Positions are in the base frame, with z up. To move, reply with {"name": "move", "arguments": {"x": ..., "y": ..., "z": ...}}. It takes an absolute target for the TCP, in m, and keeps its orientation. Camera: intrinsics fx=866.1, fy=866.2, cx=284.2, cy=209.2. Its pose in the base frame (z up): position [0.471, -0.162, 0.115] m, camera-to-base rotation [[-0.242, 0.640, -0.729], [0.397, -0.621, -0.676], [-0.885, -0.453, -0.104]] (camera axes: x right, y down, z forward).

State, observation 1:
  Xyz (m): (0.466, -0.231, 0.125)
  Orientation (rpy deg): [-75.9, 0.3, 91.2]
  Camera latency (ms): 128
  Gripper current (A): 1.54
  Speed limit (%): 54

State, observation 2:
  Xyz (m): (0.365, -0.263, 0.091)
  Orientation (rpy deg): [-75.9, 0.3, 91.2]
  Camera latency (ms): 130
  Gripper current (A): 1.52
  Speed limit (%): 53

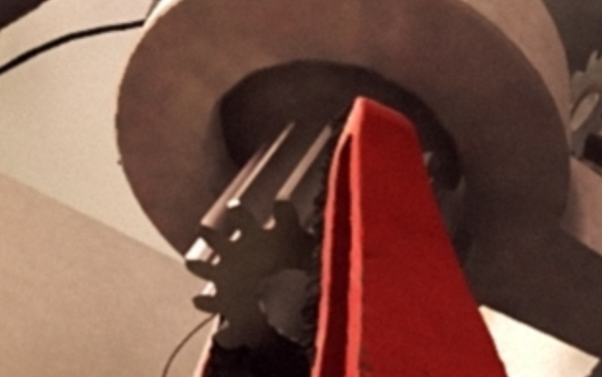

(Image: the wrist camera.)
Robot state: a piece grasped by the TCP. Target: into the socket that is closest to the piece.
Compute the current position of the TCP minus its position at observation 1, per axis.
(-0.101, -0.032, -0.034)
